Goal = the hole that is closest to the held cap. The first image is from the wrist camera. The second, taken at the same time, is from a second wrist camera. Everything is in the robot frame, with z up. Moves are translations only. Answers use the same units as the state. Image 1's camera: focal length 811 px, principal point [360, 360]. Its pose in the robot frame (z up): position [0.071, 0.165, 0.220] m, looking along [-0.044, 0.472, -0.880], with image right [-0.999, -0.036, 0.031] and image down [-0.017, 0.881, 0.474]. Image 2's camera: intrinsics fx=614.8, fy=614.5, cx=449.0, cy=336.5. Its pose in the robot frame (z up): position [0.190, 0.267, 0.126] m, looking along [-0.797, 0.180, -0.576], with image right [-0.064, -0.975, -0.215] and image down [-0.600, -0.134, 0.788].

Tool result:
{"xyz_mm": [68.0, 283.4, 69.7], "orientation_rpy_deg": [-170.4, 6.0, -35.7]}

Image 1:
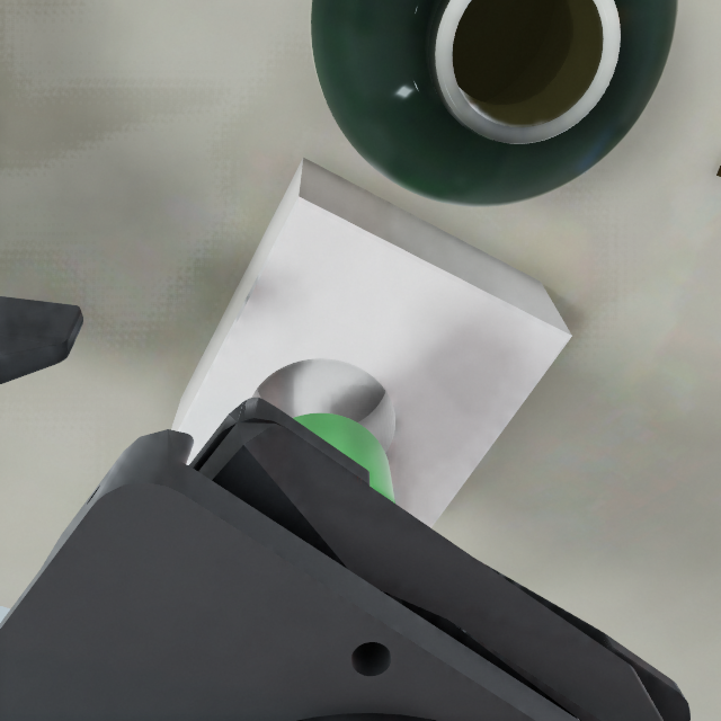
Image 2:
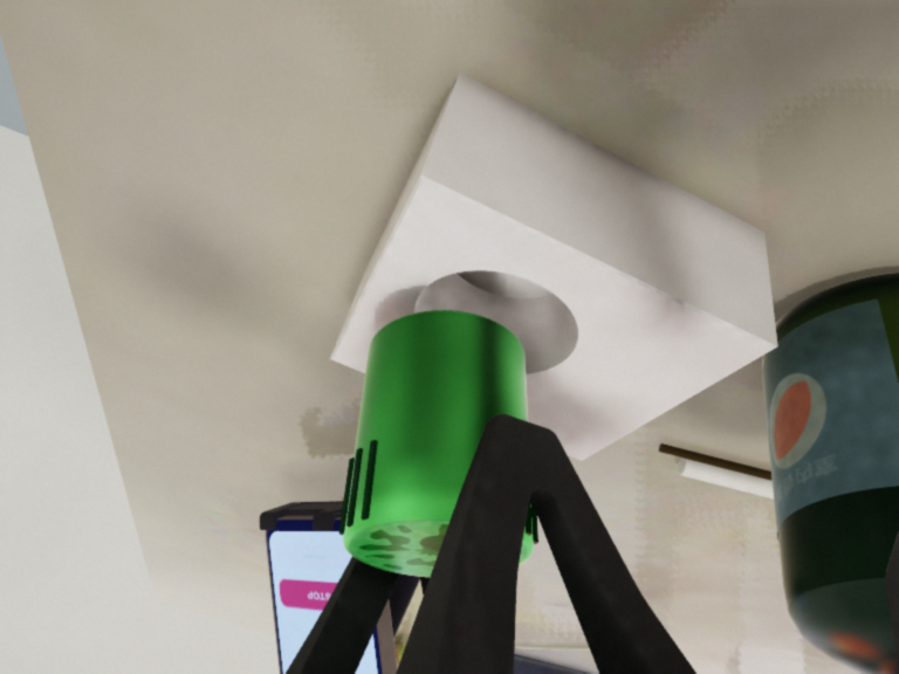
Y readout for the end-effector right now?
283.4 mm

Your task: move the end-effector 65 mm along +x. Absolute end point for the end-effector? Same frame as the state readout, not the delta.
[133.0, 283.4, 69.7]

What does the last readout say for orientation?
[-170.4, 6.0, -35.7]

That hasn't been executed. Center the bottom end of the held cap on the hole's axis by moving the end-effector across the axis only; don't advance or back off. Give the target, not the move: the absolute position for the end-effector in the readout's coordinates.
[68.0, 273.8, 69.7]
